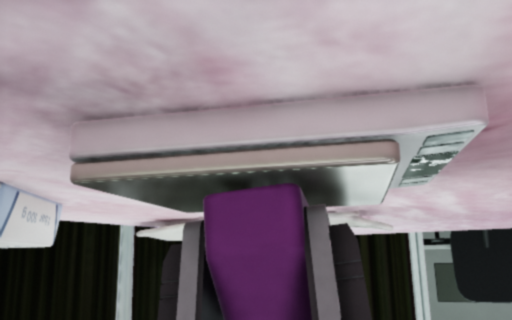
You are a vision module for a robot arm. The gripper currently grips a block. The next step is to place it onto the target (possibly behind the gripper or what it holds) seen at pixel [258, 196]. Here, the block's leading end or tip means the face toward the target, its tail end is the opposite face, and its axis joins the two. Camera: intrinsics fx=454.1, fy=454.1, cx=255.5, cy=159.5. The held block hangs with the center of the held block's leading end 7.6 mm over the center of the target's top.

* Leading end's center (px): (269,212)
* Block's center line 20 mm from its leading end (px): (275,273)
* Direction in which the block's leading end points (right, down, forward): [-0.09, -0.94, 0.33]
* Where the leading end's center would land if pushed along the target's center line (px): (268,189)
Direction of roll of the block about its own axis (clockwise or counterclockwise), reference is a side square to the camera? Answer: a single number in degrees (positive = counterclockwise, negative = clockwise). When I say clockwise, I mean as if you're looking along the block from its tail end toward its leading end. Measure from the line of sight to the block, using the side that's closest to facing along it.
9.3
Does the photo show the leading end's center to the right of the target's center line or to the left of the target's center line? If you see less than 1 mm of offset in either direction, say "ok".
Right
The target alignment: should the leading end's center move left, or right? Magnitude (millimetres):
Left, 4 mm
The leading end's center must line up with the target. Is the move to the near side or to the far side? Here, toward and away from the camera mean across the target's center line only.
Far side
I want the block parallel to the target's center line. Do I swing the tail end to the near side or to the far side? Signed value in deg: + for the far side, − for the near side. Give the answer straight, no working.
7.2
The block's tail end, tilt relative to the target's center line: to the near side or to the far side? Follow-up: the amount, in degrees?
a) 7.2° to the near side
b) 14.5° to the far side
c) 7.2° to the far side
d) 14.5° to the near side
a
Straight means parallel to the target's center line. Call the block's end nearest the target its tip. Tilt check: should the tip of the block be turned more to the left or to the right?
right
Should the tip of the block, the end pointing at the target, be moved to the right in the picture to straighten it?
Yes
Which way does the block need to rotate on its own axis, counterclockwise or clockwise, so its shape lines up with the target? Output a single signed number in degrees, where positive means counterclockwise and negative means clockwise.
0.6
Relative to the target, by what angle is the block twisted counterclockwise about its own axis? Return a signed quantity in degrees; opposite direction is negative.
-0.6
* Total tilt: 8.2°
